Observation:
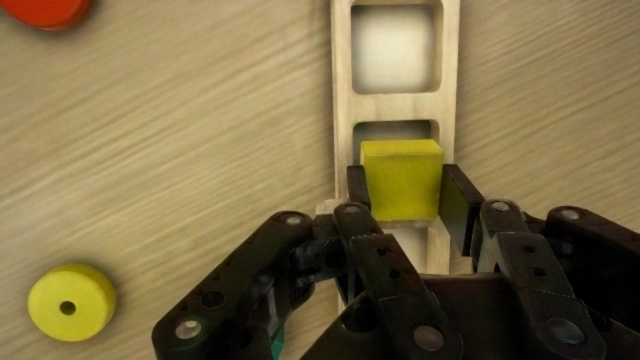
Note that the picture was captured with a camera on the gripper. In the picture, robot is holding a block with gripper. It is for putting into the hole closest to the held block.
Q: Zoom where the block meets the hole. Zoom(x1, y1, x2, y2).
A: zoom(310, 80, 490, 260)
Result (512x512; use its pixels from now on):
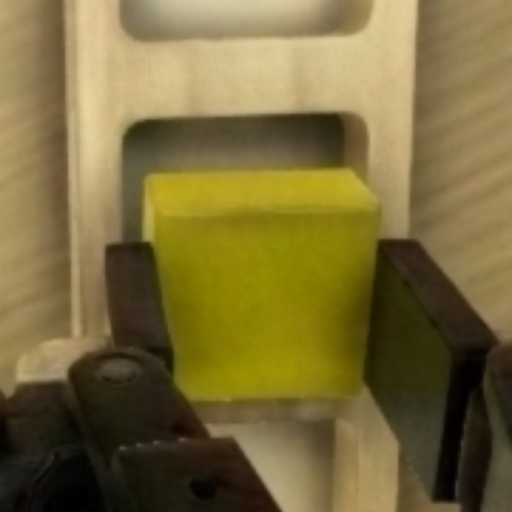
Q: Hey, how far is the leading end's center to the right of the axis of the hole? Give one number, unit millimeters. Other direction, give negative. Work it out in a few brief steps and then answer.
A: Leading end at [243, 263], hole at [245, 238]
Gap along the axis ≈ 4.0 mm
Pushed straight in, it lands at [236, 258]
Its miss has a component of 7.6 px to the left
Scale that way ≈ 6.13 px/mm
Offset = 7.6 / 6.13 = 1.2 mm
Final answer: -1.2
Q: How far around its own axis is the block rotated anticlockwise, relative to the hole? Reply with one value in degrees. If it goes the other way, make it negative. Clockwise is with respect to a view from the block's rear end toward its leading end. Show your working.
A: Across its leading end, its midline runs from [142, 265] to [344, 260]
Matched to the hole, that would run from [142, 265] to [344, 261]
So it's rolled about 0°
Final answer: 0
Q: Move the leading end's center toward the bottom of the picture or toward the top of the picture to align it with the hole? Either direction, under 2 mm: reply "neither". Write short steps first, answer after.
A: Leading end at [243, 263], hole at [245, 238]
Gap along the axis ≈ 4.0 mm
Pushed straight in, it lands at [236, 258]
Its miss has a component of 19.5 px toward the bottom of the picture
Scale that way ≈ 6.13 px/mm
Offset = 19.5 / 6.13 = 3.2 mm
Final answer: Up
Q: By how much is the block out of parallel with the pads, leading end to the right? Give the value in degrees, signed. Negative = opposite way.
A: 0
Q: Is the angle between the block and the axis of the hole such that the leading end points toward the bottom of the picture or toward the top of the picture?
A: Up
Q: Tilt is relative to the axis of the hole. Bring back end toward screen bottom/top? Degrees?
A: Toward screen top, 11°
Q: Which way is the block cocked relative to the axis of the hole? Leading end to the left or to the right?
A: Right
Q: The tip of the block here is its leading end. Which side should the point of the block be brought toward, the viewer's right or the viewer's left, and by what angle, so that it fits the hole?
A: The viewer's left, 4°
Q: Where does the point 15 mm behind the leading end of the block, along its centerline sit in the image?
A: [261, 303]
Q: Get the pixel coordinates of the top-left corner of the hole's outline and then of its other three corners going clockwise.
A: [121, 119], [370, 111], [361, 350], [123, 362]
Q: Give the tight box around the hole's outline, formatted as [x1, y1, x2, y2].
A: [121, 111, 370, 362]
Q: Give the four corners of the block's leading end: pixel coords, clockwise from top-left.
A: [143, 171], [352, 166], [336, 348], [140, 353]
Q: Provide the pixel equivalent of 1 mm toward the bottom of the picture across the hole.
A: 6.1
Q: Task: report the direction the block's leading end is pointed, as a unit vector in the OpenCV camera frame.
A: [0.00, -0.40, 0.91]
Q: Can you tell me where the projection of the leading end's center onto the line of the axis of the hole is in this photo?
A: [251, 243]
